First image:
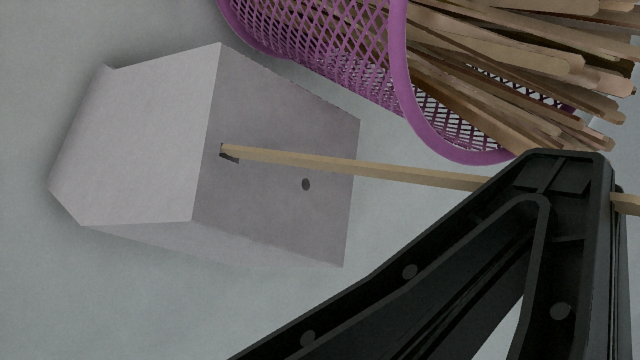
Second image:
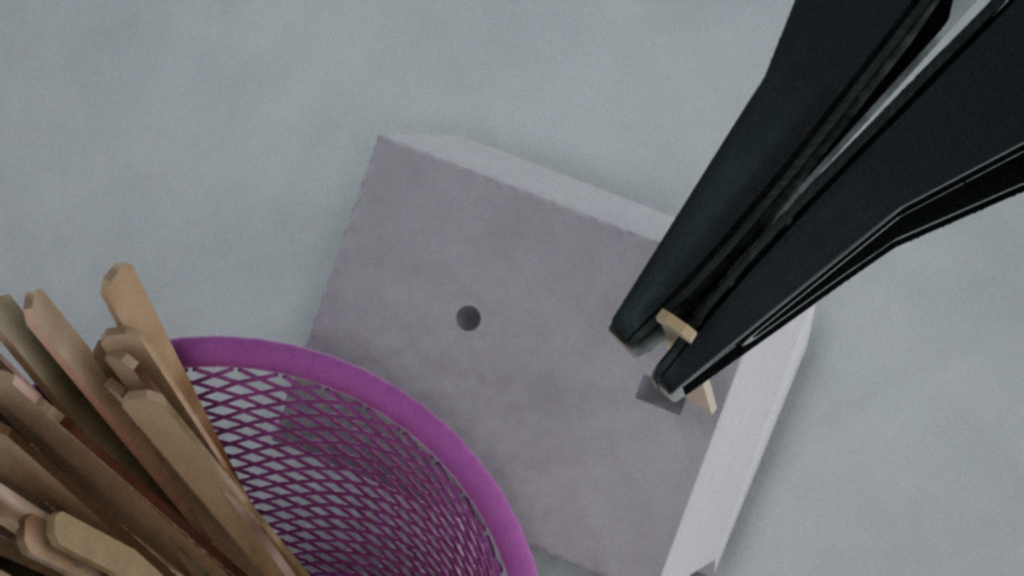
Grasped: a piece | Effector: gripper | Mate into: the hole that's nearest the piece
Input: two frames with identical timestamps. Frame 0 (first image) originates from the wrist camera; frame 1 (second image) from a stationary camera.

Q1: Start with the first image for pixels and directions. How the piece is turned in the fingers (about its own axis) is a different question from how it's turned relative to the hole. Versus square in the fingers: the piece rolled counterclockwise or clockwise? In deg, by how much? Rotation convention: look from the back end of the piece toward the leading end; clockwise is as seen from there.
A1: 9 deg counterclockwise
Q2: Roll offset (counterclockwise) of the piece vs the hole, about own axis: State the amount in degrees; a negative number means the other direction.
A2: -13
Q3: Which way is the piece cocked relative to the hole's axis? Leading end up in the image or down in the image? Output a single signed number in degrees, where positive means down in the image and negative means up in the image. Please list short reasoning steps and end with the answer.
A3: Leading end at x=225, y=150
50 mm back along its center line: x=364, y=168
If it were straight, that would be at x=388, y=128
The difference has a component of 36.2 px down in the image
At about 4.84 px/mm, that's 36.2 / 4.84 = 7.5 mm
Its back end leans asin(7.5 / 50) = 9° that way, so its leading end points up in the image
So: -9
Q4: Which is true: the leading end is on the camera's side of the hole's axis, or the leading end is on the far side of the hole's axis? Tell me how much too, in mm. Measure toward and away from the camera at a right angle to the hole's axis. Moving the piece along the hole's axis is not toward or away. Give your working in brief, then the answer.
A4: The first image: leading end at x=225, y=150, hole at x=229, y=153
The second image: leading end at x=701, y=403, hole at x=661, y=394
Let g be the gap along the axis, d the offset away from the first image's camera, and s the offset downward in the first image
s ≈ -1.0 mm
In the first image it looks -1.1 mm out along the axis: 0.69 g + 0.72 d = -1.1
In the second image it looks -4.9 mm out along the axis: 0.21 g + 0.93 d - 0.29 s = -4.9
Solving: g = 5.5 mm, d = -6.8 mm
So: 6.8 mm to the camera's side
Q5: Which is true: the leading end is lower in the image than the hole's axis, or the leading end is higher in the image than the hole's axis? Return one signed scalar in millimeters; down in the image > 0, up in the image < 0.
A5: -1.0
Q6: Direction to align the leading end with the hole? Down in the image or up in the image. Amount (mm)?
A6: 1.0 mm down
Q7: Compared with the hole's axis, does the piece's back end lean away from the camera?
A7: No
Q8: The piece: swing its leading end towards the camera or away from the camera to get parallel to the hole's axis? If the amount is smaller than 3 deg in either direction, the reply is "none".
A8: Towards
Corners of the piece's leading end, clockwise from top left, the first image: x=219, y=143, x=232, y=152, x=230, y=156, x=217, y=147
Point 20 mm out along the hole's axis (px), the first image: x=285, y=146
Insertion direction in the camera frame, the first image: [-0.77, 0.06, 0.64]
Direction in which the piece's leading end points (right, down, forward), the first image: [-0.66, -0.11, 0.74]
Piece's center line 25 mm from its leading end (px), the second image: x=696, y=387
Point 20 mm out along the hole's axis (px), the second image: x=632, y=404
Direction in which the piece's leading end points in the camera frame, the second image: [0.08, 0.12, 0.99]
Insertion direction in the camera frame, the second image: [0.24, -0.04, 0.97]
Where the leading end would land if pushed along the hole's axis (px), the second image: x=708, y=400
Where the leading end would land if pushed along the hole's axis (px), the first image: x=210, y=152
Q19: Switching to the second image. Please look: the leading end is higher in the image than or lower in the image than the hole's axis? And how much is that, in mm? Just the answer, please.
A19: 0.7 mm lower
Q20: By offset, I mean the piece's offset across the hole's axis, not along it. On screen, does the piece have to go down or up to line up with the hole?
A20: Up
